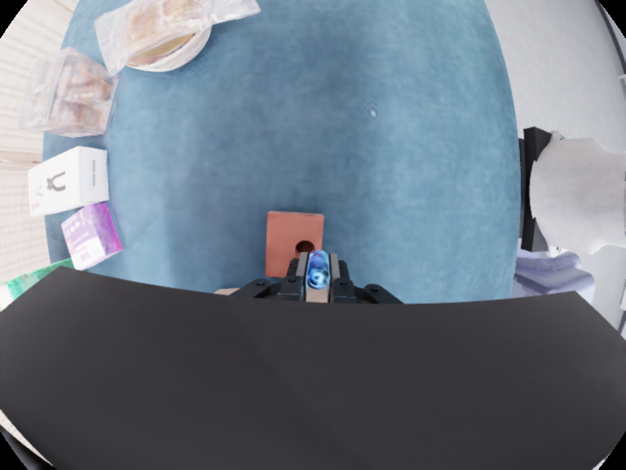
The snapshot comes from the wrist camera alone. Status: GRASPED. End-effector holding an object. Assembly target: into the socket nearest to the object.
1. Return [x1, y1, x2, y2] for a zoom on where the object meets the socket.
[260, 220, 360, 320]
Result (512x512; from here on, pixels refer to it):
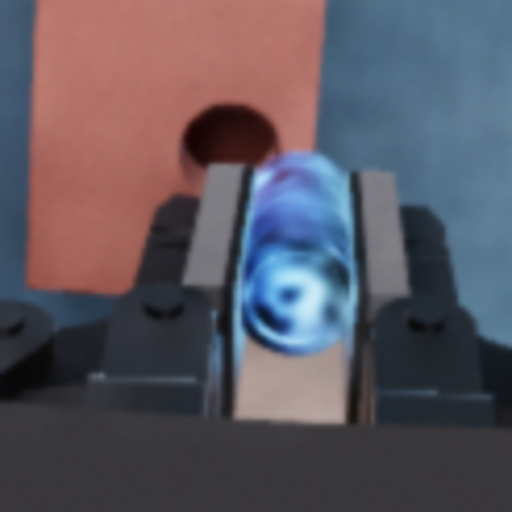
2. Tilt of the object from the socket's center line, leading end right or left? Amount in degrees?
right, 4°
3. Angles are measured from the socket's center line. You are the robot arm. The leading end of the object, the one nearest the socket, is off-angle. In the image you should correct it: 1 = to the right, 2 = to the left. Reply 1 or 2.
2
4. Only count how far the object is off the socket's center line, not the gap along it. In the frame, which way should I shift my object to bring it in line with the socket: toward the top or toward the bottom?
top
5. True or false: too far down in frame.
True
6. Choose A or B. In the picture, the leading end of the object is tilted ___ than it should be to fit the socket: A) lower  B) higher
B
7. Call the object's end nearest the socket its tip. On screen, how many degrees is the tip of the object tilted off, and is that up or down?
5°, up
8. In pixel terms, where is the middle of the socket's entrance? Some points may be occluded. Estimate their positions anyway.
[230, 153]
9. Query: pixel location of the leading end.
[299, 202]
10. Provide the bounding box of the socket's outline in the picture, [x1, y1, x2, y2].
[179, 103, 281, 203]
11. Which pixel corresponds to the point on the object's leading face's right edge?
[353, 202]
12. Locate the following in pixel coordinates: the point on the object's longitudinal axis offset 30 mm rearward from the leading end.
[296, 275]
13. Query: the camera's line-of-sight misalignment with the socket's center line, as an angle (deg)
13°
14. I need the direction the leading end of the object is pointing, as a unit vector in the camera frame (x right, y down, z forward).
[0.04, -0.25, 0.97]
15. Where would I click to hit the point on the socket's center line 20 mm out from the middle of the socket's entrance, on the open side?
[231, 180]
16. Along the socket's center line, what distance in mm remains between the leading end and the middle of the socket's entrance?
Unclear from nearly end-on: about 15 to 39 mm. A look from the side would help.
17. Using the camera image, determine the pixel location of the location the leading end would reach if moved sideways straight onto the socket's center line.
[231, 188]
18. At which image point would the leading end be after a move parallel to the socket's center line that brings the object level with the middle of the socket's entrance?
[291, 166]
